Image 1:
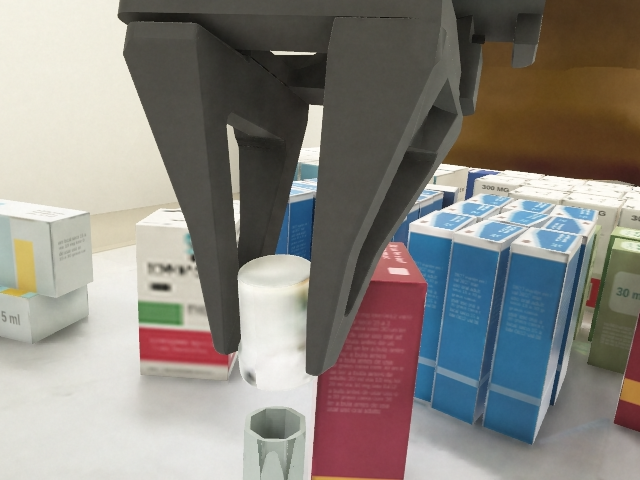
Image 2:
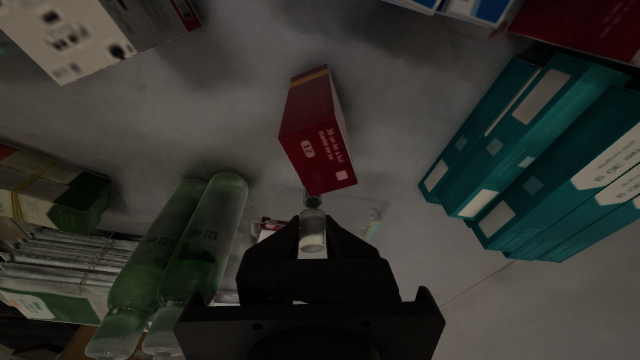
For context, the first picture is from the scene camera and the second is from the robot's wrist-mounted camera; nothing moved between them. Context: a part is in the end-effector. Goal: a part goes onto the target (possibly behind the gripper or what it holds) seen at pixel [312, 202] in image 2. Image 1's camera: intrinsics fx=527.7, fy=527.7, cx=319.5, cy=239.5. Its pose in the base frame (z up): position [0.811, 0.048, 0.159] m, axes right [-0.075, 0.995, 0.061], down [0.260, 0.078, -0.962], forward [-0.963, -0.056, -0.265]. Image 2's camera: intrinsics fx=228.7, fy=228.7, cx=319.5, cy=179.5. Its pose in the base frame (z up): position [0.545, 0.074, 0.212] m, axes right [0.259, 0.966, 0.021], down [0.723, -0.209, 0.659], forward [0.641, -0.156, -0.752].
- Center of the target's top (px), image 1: [275, 423]
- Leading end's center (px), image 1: [282, 366]
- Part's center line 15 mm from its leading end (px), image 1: [279, 319]
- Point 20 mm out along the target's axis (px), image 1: [278, 356]
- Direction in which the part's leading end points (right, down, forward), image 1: [0.02, 0.90, 0.44]
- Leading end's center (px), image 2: [312, 214]
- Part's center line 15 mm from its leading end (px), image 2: [312, 231]
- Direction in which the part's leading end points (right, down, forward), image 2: [-0.01, -0.79, 0.61]
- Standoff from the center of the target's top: 15.5 mm
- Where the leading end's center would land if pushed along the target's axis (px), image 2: [312, 200]
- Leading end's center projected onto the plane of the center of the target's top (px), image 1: [280, 417]
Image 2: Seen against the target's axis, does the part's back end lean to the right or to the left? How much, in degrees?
1° left
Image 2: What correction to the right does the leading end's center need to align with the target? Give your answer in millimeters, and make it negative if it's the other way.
0.0
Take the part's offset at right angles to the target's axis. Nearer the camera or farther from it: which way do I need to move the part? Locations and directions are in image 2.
Farther from it.
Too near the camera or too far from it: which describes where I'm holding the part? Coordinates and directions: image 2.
Too near the camera.
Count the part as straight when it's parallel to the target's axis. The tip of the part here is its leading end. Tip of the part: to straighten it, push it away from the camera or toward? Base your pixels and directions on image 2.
Away
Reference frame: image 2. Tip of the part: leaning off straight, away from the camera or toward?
Toward
